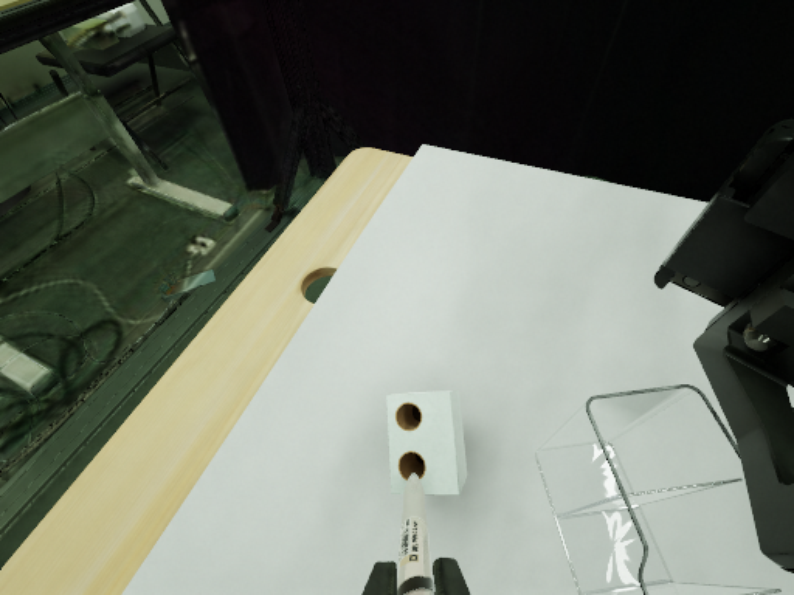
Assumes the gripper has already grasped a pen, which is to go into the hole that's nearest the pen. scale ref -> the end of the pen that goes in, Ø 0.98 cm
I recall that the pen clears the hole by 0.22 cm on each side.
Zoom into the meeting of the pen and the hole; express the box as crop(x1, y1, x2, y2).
crop(340, 410, 500, 570)
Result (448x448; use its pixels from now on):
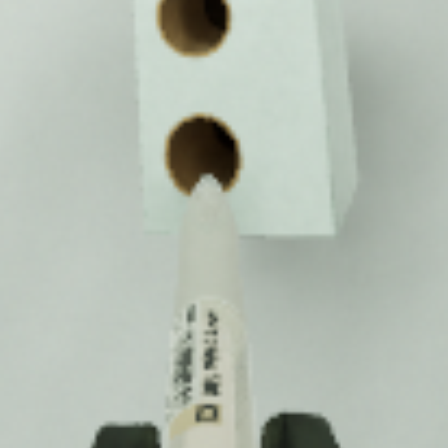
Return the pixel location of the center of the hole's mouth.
(202, 156)
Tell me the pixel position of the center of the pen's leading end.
(208, 184)
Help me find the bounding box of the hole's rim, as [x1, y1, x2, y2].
[167, 117, 238, 196]
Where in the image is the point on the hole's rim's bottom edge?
(202, 196)
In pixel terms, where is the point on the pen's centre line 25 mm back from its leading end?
(209, 240)
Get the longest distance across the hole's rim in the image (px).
79
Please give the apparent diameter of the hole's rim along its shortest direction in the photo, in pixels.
70
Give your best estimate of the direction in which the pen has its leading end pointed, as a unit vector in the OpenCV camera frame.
[0.04, 0.11, 0.99]
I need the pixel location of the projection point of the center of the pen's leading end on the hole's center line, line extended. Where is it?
(199, 159)
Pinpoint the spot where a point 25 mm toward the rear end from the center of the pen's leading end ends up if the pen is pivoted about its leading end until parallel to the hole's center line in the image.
(175, 220)
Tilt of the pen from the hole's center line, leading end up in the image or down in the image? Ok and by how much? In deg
7° up
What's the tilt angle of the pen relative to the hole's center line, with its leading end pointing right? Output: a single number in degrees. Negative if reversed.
-13
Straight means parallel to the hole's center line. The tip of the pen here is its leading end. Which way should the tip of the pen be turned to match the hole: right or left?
Right
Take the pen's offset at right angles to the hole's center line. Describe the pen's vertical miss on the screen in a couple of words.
Too far down
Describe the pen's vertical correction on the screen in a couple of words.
Move it up
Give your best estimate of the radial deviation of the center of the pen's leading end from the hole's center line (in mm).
4.6
